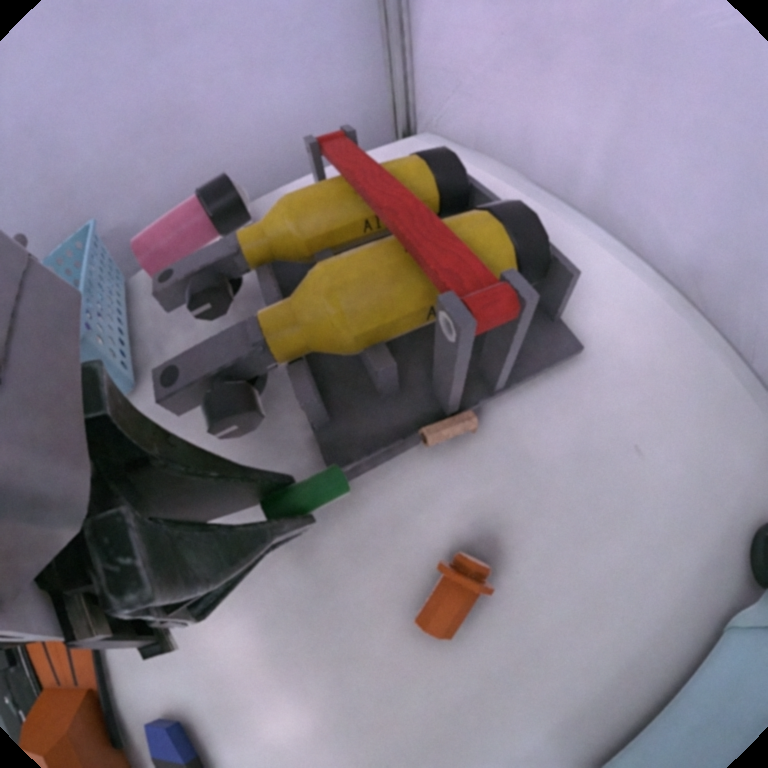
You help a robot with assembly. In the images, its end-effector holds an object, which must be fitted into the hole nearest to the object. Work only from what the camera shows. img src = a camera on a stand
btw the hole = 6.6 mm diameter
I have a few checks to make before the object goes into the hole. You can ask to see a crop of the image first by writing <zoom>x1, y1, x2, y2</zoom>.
<zoom>350, 400, 450, 500</zoom>
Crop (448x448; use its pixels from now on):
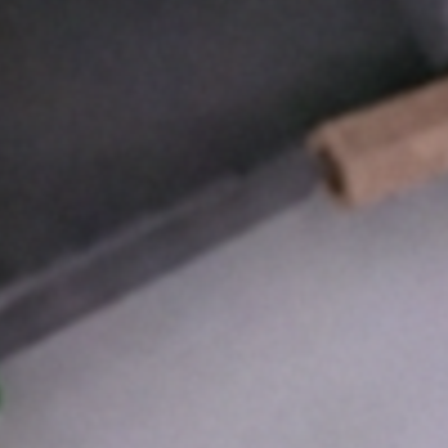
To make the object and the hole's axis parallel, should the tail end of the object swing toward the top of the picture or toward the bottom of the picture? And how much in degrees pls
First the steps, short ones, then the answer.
Leading end at (322, 164)
30 mm back along its center line: (116, 274)
If it were straight, that would be at (100, 244)
The difference has a component of 33.5 px toward the bottom of the picture
At about 8.42 px/mm, that's 33.5 / 8.42 = 4.0 mm
Its tail end leans asin(4.0 / 30) = 8° that way, so its leading end points toward the top of the picture
Answer: 8° up
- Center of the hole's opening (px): (330, 171)
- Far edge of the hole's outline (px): (321, 174)
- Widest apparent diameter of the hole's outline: 52 px
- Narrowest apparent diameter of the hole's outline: 19 px
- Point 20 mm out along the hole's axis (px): (186, 223)
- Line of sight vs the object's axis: 66°
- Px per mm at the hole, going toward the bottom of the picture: 7.9
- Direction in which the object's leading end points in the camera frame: [0.85, -0.38, 0.37]
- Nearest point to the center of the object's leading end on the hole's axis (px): (321, 174)
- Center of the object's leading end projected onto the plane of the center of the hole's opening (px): (332, 160)
